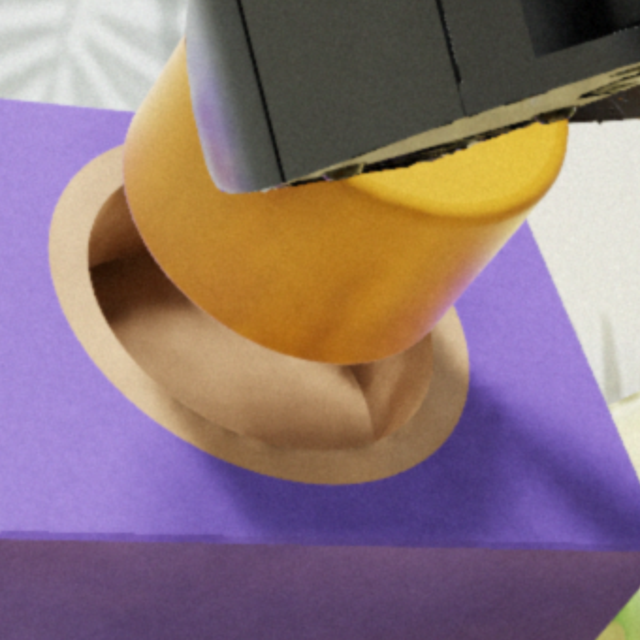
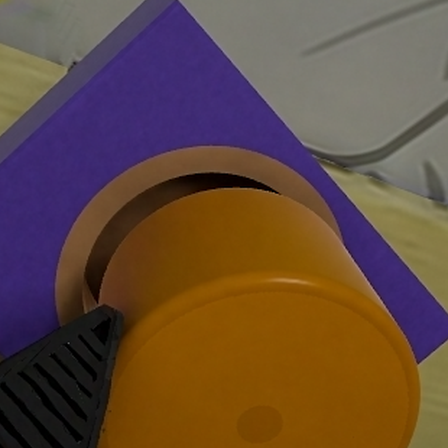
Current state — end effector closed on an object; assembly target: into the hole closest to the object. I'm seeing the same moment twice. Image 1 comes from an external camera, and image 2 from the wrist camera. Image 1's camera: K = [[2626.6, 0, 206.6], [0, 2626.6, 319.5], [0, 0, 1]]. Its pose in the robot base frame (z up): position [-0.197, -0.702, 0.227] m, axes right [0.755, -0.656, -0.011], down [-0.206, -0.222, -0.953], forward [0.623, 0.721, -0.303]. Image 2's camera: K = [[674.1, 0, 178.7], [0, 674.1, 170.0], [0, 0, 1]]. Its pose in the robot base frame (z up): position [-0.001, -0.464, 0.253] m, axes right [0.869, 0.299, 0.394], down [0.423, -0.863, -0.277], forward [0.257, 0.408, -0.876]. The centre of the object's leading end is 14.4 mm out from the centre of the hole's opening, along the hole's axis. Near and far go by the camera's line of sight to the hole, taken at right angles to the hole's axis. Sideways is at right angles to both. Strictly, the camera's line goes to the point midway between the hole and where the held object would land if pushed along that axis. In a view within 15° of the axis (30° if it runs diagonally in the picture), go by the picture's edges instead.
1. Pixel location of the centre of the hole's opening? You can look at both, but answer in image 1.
(263, 301)
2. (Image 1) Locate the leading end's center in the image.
(286, 217)
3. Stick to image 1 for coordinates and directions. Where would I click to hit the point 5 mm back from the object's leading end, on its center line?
(301, 196)
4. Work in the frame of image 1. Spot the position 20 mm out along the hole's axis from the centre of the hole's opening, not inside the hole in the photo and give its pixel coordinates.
(317, 212)
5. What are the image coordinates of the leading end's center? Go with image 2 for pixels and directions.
(226, 302)
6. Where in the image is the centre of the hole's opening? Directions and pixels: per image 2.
(204, 288)
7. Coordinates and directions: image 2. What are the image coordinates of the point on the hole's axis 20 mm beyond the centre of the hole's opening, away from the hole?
(222, 332)
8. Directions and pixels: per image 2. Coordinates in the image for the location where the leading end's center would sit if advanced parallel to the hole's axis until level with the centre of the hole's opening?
(214, 273)
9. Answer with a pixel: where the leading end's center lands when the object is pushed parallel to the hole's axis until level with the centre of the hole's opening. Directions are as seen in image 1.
(248, 280)
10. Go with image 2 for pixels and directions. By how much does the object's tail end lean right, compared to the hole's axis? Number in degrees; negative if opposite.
-5
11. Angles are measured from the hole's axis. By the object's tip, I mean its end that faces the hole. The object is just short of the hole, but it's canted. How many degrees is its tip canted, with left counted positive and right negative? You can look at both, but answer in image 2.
-5°
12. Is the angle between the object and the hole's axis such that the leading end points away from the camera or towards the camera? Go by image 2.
Towards
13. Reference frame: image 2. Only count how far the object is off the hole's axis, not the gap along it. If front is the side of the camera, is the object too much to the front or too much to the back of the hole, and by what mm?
Too much to the front, 2.7 mm.
